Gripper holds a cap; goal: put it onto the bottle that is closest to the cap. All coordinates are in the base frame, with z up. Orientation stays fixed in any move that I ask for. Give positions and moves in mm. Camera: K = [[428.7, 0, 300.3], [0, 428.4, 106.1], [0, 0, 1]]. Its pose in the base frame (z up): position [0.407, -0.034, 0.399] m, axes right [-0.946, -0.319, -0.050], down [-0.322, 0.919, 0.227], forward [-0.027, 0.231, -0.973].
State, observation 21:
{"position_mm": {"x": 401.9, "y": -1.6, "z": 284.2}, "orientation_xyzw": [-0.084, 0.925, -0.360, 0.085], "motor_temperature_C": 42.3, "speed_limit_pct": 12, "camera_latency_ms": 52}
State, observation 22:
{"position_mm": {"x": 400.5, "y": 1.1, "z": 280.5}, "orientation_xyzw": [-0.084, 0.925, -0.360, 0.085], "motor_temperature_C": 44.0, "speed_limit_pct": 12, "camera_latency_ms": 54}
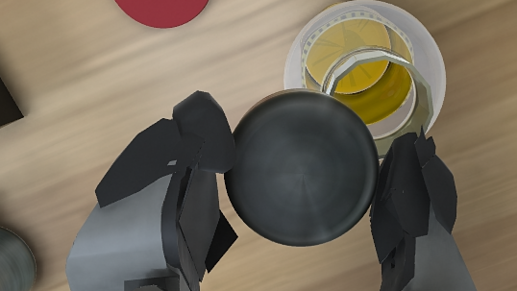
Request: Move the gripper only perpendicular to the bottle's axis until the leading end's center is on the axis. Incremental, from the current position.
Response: {"x": -20.7, "y": -18.4, "z": 0.0}
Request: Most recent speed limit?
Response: 12%
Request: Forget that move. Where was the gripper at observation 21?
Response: {"x": 401.9, "y": -1.6, "z": 284.2}
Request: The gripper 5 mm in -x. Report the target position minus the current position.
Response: {"x": -5.0, "y": 0.0, "z": 0.0}
